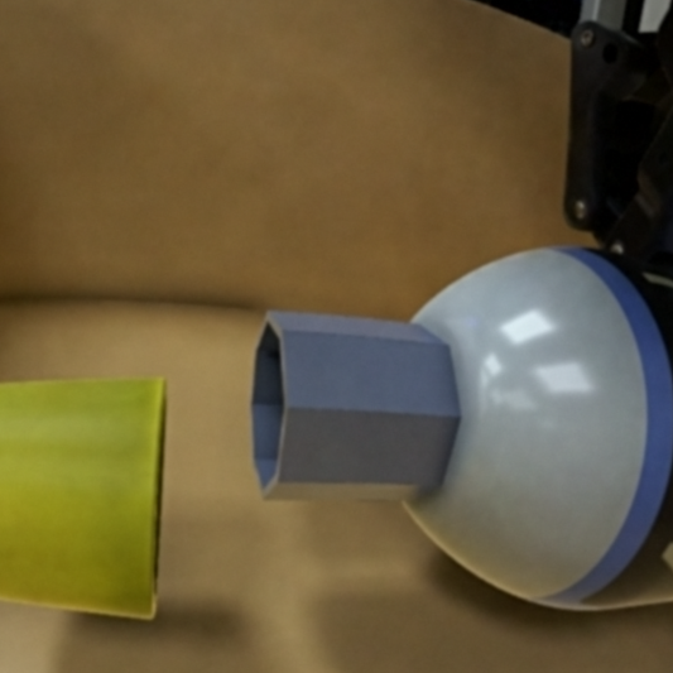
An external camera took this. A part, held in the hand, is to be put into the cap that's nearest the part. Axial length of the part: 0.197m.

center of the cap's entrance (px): (159, 498)
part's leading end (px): (265, 405)
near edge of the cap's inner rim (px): (156, 509)
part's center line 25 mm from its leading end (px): (420, 413)
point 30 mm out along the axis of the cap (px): (364, 510)
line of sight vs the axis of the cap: 89°

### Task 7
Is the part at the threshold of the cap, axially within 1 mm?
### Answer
no
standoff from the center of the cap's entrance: 14.5 mm
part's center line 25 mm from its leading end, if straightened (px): (421, 421)
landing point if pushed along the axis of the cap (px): (166, 398)

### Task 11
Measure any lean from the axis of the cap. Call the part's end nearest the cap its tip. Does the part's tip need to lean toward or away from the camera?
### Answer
It needs to lean away from the camera.

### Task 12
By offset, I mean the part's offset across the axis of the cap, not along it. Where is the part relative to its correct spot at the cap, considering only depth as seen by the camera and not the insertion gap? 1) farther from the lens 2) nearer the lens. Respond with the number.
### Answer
1

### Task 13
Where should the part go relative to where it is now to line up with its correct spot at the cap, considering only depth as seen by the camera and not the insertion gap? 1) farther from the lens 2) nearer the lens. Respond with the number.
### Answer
2

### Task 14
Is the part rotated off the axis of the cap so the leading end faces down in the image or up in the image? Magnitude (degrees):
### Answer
3° down

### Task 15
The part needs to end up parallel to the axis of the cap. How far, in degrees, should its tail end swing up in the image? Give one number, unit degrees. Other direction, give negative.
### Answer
-3
